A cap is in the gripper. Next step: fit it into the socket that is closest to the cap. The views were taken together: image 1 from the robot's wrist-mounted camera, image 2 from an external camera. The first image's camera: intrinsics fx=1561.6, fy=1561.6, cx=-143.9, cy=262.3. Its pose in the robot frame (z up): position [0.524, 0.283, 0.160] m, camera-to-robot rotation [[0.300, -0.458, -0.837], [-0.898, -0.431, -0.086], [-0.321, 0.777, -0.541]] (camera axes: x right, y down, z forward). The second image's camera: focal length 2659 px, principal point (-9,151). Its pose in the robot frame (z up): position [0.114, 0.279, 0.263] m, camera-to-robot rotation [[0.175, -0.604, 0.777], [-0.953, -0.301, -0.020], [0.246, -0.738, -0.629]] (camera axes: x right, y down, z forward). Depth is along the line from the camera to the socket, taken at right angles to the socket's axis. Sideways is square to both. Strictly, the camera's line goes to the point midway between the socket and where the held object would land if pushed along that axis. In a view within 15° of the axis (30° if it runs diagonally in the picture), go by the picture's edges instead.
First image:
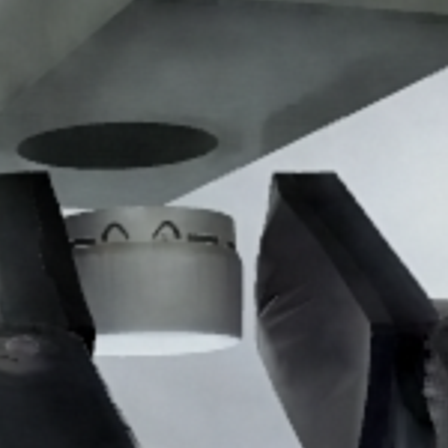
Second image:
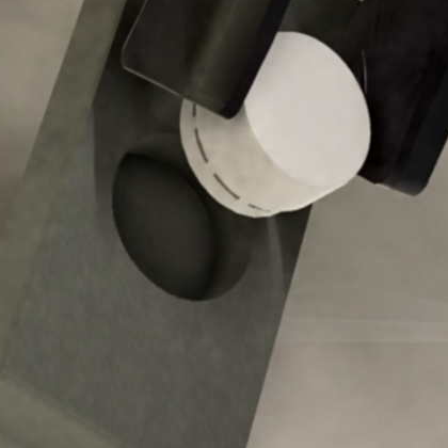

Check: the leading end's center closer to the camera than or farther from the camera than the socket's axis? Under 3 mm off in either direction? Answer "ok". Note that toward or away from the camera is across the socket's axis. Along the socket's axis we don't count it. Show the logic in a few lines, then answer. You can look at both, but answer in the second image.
The second image: leading end at (242,142), socket at (183,216)
The first image: leading end at (138,224), socket at (116,147)
Let g be the gap along the axis, d the offset away from the second image's camera, and s the offset downward in the second image
s ≈ -5.2 mm
In the second image it looks 11.2 mm out along the axis: 0.67 g + 0.74 d + 0.01 s = 11.2
In the first image it looks 8.5 mm out along the axis: 0.97 g - 0.12 d + 0.2 s = 8.5
Solving: g = 10.5 mm, d = 5.7 mm
Answer: farther
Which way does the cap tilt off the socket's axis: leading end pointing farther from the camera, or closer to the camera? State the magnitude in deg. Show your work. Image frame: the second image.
Leading end at (242,142)
10 mm back along its center line: (291,117)
If it were straight, that would be at (290,117)
The difference has a component of 0.2 px farther from the camera
At about 5.55 px/mm, that's 0.2 / 5.55 = 0.0 mm
Its back end leans asin(0.0 / 10) = 0° that way
Answer: 0°
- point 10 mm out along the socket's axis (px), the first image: (118,231)
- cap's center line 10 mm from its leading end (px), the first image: (141,313)
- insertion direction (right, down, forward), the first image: [0.00, -0.99, 0.17]
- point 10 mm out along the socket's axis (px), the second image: (229,193)
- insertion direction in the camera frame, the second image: [-0.55, 0.32, 0.77]
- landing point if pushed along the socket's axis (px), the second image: (193,167)
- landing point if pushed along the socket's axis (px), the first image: (135,131)
